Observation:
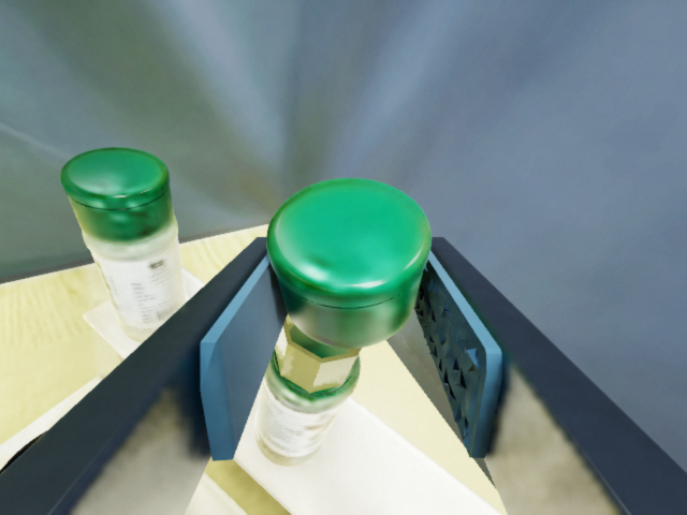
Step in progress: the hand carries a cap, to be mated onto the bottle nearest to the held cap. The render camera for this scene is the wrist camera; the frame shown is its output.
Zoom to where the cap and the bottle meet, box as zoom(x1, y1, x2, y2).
zoom(190, 200, 460, 470)
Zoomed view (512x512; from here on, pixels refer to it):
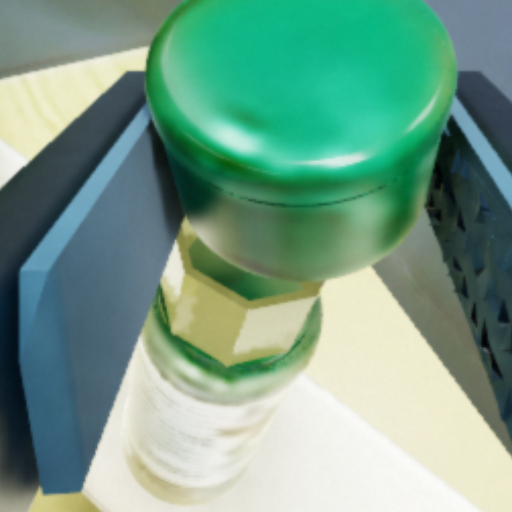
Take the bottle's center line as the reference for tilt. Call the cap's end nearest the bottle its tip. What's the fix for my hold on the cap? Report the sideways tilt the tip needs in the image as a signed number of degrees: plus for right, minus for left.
-13°
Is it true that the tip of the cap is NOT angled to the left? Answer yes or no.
yes
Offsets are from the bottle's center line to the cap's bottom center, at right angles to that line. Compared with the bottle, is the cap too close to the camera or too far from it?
Too close
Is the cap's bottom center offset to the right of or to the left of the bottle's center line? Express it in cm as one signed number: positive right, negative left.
+0.33
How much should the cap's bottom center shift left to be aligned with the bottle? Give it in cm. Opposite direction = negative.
+0.33
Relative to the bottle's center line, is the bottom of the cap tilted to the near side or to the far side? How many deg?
Far side, 8°
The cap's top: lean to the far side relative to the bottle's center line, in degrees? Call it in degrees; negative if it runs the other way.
-8
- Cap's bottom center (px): (302, 168)
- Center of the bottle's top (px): (258, 228)
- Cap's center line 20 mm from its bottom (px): (299, 66)
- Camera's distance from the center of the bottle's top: 10.8 cm
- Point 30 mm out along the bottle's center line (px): (300, 99)
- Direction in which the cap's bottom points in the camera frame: [0.03, 0.65, 0.76]
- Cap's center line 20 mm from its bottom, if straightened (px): (342, 60)
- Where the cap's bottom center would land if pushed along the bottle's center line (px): (273, 248)
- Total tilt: 15°
